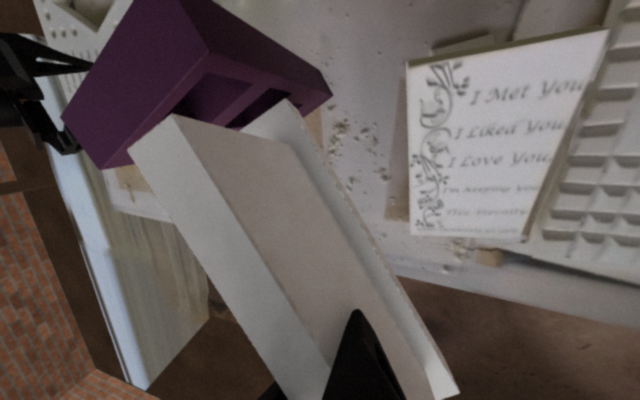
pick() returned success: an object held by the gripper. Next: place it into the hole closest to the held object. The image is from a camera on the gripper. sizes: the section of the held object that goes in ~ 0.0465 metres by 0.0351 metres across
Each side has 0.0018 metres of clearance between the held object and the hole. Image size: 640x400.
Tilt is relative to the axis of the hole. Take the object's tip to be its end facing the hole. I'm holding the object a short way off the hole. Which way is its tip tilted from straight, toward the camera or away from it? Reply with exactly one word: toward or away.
away
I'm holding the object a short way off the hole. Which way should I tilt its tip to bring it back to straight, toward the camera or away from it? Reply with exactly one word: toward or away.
toward
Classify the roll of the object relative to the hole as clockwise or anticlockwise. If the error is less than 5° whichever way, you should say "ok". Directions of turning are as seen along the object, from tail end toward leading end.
clockwise
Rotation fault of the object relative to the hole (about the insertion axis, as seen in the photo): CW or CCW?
CW
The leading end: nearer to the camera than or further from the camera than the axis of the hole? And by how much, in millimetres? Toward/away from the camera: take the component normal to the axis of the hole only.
Hard to tell from this view: somewhere between 6.0 mm nearer and 5.0 mm further. A closer look or another angle would help.
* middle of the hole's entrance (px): (258, 110)
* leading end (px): (267, 120)
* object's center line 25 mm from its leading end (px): (284, 147)
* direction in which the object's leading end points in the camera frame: [-0.51, -0.86, -0.06]
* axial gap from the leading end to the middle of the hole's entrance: 9.9 mm
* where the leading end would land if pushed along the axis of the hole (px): (261, 108)
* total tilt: 5°
